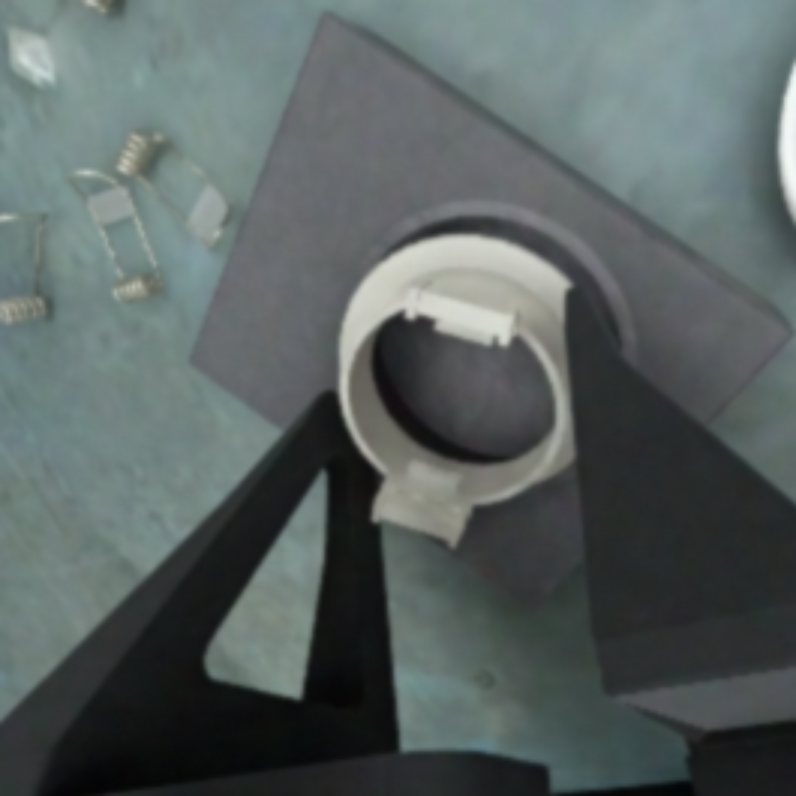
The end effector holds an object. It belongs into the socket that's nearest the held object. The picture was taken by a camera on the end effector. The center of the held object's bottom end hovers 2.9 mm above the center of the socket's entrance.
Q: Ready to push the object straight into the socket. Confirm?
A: No. Tilt the object's back end 4° left and 3° up in the image, pivoting on its leading end. Move the object 1 mm right and 2 mm up in the image. Then slide it straight in.

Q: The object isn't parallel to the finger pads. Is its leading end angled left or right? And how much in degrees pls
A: 0°
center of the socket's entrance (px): (479, 359)
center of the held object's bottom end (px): (470, 372)
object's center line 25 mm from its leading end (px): (438, 424)
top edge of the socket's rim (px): (478, 215)
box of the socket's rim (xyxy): [353, 215, 622, 482]
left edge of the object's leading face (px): (342, 363)
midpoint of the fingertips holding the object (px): (454, 360)
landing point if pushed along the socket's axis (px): (473, 368)
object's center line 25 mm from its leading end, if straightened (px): (429, 417)
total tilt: 5°
